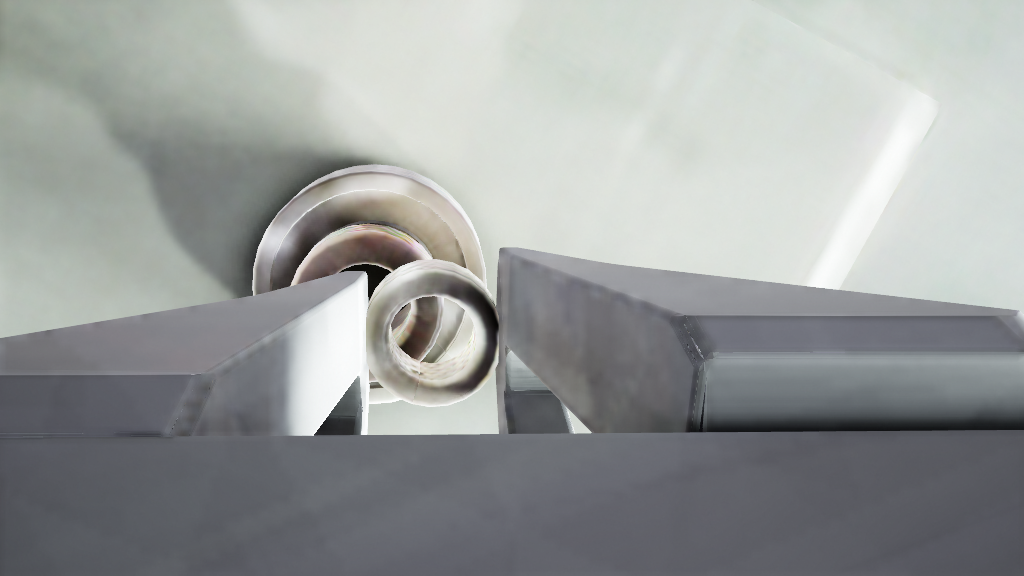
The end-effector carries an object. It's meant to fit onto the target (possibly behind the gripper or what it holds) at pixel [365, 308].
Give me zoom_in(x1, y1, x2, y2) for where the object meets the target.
zoom_in(170, 126, 620, 576)
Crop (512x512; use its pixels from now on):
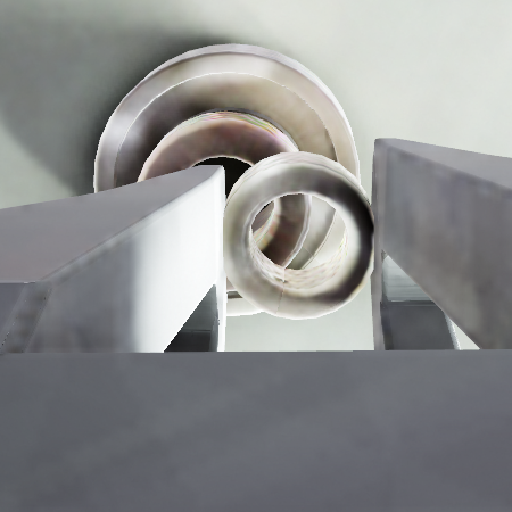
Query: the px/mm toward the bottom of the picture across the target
9.1
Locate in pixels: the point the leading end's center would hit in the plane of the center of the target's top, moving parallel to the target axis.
[298, 220]
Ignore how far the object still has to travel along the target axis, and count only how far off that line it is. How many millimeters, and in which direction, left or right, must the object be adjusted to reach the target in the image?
8.0 mm, left
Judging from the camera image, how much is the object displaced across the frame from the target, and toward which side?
8.0 mm toward the right
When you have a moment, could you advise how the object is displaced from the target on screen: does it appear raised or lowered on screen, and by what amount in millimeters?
Lowered, 1.5 mm
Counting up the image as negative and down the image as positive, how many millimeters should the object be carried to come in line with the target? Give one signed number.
-1.5 mm
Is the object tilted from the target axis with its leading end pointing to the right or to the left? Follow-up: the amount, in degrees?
0.6° left
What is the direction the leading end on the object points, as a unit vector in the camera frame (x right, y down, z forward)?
[-0.08, -0.19, 0.98]
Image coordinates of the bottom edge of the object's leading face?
[299, 297]
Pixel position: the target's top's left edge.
[132, 209]
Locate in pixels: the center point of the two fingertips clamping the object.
[298, 211]
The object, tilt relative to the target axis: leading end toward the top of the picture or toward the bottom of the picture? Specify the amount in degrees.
0.4° down
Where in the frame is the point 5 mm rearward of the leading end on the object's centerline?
[298, 235]
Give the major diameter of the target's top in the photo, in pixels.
179
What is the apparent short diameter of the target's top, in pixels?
171
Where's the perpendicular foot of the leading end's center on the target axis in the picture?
[221, 212]
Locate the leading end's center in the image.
[298, 224]
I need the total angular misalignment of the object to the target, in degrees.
0.7
